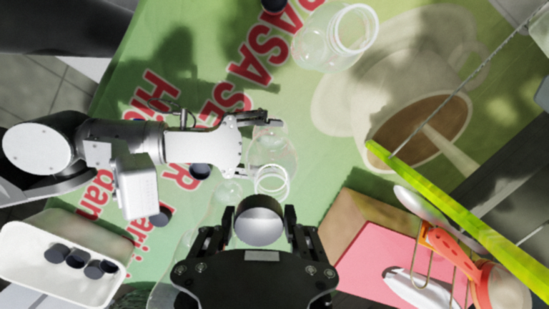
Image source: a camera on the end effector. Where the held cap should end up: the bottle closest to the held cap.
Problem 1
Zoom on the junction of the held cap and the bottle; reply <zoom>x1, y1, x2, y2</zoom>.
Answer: <zoom>210, 140, 330, 260</zoom>
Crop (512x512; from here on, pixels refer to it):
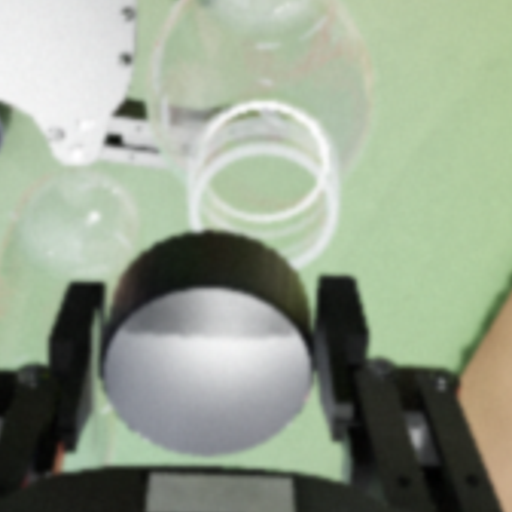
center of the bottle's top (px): (264, 214)
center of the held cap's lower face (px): (210, 316)
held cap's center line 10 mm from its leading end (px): (209, 348)
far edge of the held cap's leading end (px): (210, 397)
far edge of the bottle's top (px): (262, 279)
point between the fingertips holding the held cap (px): (210, 315)
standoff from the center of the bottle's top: 23.9 mm
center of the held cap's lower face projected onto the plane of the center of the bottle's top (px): (214, 251)

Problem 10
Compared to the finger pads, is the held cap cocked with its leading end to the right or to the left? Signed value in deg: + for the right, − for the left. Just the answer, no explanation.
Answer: 0

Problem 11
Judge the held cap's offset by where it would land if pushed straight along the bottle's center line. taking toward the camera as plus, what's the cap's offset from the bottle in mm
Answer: -9.6 mm
